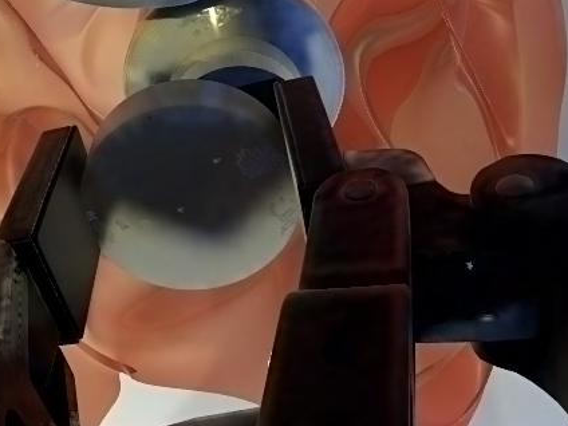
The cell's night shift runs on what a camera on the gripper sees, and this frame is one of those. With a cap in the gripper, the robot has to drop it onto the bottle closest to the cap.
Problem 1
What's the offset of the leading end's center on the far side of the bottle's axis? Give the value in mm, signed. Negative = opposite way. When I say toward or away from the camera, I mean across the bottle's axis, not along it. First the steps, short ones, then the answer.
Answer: Leading end at (191, 174), bottle at (239, 131)
Gap along the axis ≈ 20.7 mm
Pushed straight on, it lands at (192, 124)
Its miss has a component of 9.5 px toward the camera
Scale that way ≈ 4.07 px/mm
Offset = 9.5 / 4.07 = 2.3 mm
Answer: -2.3

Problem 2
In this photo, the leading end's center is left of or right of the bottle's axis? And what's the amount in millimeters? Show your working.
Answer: Leading end at (191, 174), bottle at (239, 131)
Gap along the axis ≈ 20.7 mm
Pushed straight on, it lands at (192, 124)
Its miss has a component of 46.2 px left
Scale that way ≈ 4.6 px/mm
Offset = 46.2 / 4.6 = 10.0 mm
Answer: left, 10.0 mm
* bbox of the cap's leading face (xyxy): [87, 79, 293, 255]
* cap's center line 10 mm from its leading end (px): (190, 203)
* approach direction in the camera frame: [0.01, -0.44, 0.90]
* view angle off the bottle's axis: 28°
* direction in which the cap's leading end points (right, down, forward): [0.00, -0.43, 0.90]
